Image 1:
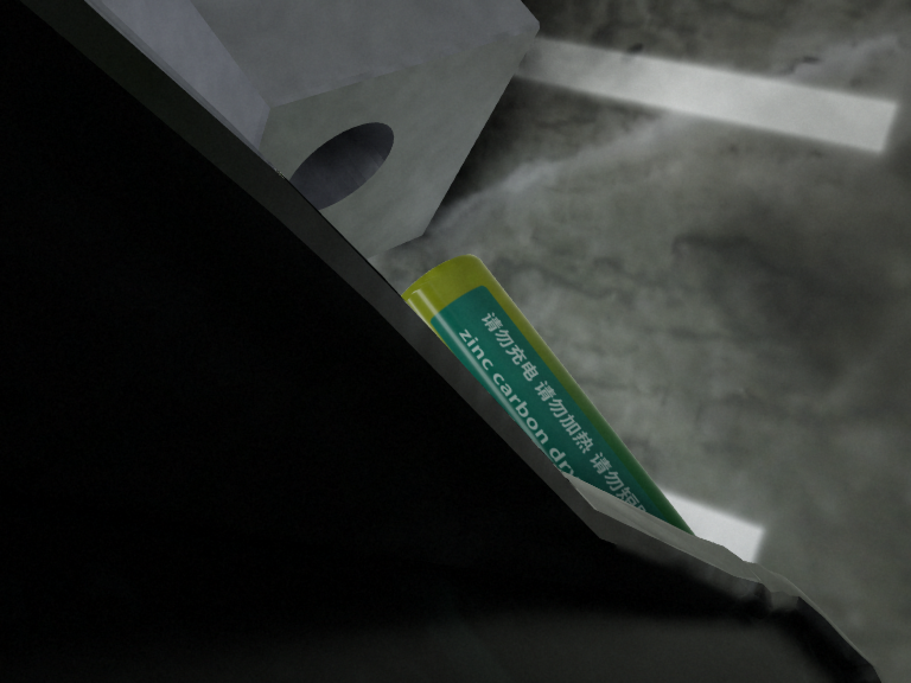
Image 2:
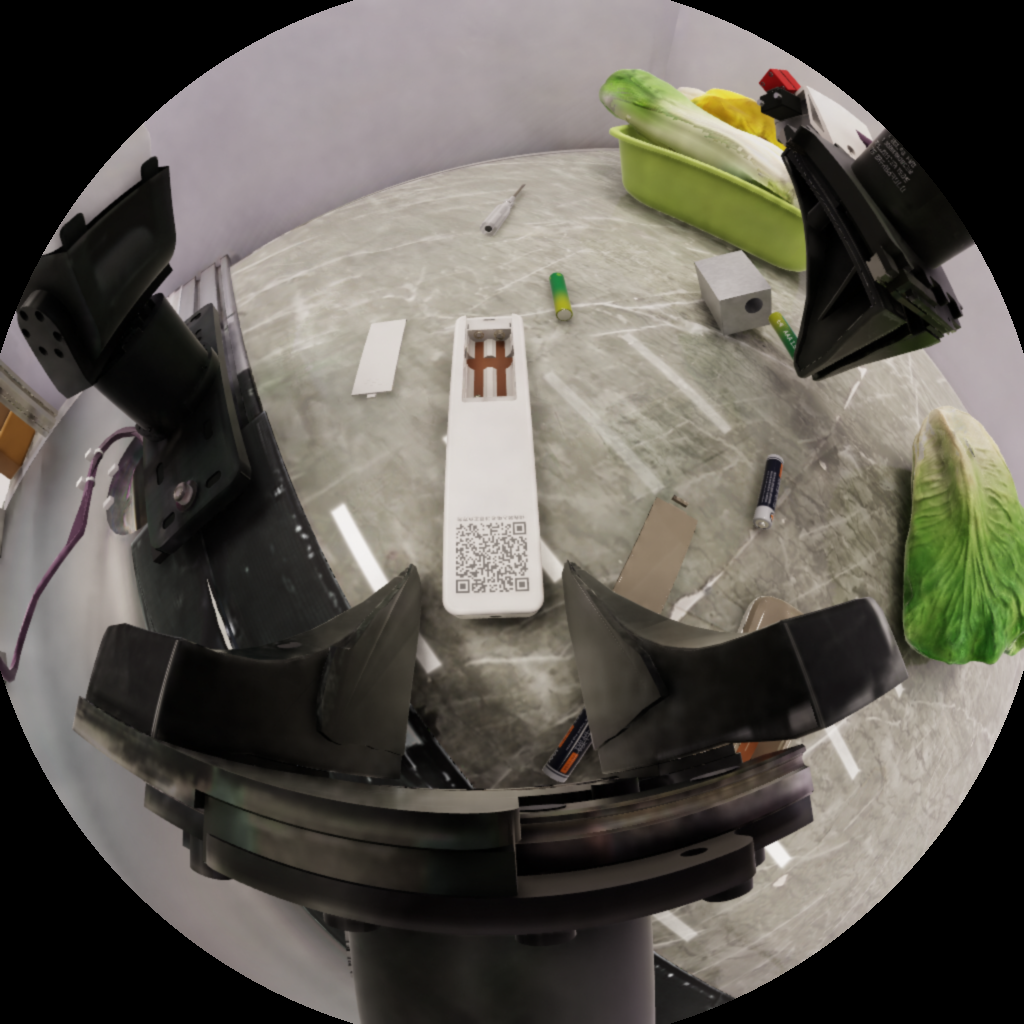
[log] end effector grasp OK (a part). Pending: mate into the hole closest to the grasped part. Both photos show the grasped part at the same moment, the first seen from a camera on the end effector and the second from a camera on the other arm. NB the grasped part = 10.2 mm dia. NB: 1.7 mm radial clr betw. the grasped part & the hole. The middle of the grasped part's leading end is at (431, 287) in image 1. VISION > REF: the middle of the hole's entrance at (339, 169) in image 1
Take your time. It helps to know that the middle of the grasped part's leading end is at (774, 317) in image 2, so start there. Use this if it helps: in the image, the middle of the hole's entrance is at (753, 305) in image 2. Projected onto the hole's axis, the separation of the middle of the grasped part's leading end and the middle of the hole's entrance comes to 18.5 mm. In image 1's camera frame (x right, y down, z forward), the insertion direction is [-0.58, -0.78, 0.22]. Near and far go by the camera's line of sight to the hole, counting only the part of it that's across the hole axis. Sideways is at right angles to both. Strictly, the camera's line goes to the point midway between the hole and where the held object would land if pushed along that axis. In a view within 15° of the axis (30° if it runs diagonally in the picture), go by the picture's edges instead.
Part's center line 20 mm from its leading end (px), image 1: (564, 463)
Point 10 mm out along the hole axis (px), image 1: (394, 242)
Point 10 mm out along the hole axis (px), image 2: (760, 315)
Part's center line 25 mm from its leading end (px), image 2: (793, 345)
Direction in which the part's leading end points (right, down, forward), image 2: [-0.05, -0.92, 0.38]
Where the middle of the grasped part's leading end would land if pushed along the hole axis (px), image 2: (762, 298)
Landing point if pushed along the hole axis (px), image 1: (320, 139)
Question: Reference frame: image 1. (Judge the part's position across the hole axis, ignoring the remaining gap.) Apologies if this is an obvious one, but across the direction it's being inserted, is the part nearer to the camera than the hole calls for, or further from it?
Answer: nearer
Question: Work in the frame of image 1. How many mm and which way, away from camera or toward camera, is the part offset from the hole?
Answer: 8.0 mm toward the camera.
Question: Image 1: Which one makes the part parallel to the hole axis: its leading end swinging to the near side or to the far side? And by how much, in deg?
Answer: Near side, 2°
